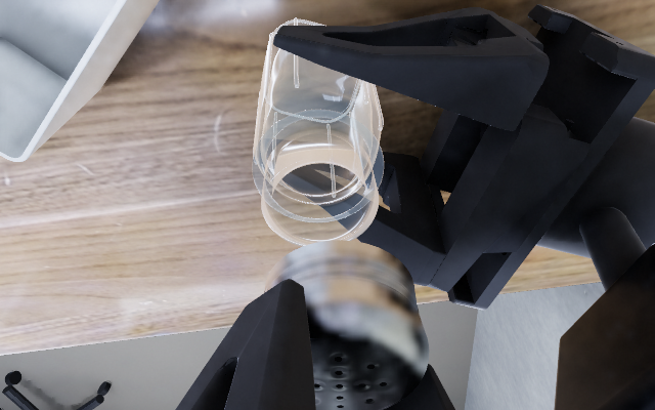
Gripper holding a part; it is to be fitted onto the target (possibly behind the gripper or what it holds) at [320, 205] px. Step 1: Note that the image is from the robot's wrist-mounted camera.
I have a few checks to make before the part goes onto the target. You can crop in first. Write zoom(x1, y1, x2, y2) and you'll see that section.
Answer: zoom(130, 20, 520, 410)
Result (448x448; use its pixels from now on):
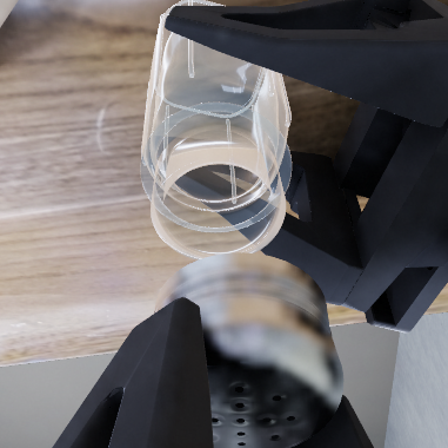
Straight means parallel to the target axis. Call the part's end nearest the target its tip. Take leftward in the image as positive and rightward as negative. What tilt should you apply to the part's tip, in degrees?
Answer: 4°
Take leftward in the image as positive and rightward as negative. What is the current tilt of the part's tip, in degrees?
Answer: -4°
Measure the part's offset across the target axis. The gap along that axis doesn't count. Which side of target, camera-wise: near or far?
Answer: Far.
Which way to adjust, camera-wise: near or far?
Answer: Near.
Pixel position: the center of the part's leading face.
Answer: (240, 316)
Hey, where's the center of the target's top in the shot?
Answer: (218, 212)
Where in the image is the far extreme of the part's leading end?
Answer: (243, 368)
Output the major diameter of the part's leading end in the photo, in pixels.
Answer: 171
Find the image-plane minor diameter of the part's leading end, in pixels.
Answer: 116
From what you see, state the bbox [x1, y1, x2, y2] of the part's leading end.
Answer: [155, 251, 326, 368]
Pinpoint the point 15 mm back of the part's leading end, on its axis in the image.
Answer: (240, 384)
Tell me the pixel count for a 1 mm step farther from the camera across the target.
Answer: 3.6
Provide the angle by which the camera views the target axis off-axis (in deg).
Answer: 37
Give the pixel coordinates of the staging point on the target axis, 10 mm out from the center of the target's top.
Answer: (220, 242)
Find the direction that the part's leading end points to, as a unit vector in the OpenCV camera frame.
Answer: [0.02, -0.60, 0.80]
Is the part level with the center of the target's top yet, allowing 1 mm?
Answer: No
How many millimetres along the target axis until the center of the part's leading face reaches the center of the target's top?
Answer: 22.3 mm
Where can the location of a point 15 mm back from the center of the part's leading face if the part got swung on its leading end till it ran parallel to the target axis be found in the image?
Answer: (246, 385)
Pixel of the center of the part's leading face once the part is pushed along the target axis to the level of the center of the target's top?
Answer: (233, 241)
